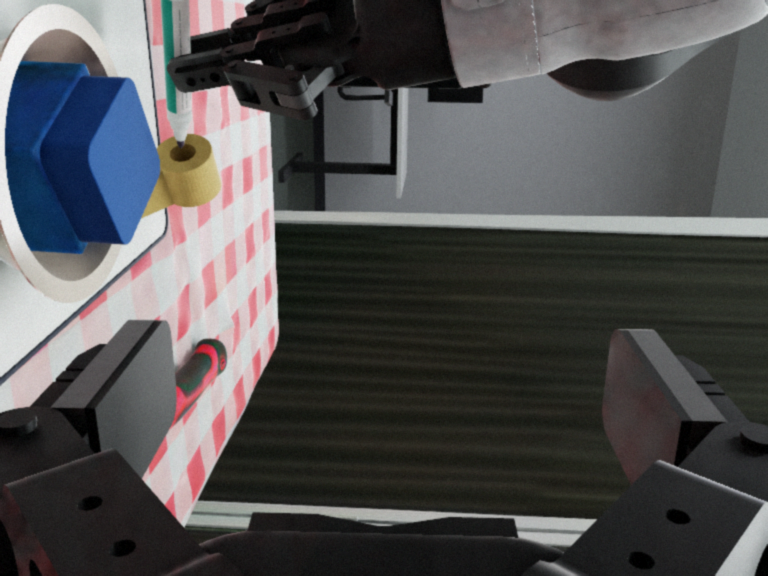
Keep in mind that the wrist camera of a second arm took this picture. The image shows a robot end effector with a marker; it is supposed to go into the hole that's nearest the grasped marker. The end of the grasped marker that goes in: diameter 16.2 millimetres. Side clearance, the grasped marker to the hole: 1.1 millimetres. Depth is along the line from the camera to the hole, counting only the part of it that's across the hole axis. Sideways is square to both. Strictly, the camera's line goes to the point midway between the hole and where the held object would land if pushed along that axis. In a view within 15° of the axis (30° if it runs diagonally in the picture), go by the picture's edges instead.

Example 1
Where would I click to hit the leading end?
(180, 147)
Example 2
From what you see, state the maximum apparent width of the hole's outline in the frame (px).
27 px
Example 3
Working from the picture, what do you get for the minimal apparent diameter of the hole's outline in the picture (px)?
17 px
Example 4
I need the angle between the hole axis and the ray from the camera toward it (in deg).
50.5°
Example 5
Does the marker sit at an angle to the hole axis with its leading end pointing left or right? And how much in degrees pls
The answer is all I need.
left, 11.5°
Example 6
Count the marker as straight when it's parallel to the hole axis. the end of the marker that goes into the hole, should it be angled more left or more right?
right
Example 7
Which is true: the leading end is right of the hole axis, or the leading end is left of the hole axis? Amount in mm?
left, 0.2 mm
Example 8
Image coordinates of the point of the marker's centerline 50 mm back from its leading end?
(178, 88)
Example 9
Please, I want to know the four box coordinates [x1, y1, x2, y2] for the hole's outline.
[169, 144, 195, 161]
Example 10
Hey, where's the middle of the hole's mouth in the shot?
(182, 152)
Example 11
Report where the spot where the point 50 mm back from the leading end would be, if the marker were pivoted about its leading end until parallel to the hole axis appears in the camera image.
(162, 89)
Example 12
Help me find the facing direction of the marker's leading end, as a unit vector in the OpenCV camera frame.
[-0.18, 0.63, 0.76]
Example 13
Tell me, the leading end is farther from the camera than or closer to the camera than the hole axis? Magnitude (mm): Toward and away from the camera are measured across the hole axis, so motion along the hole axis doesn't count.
closer, 0.3 mm
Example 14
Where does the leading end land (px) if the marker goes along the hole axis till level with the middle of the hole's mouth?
(182, 153)
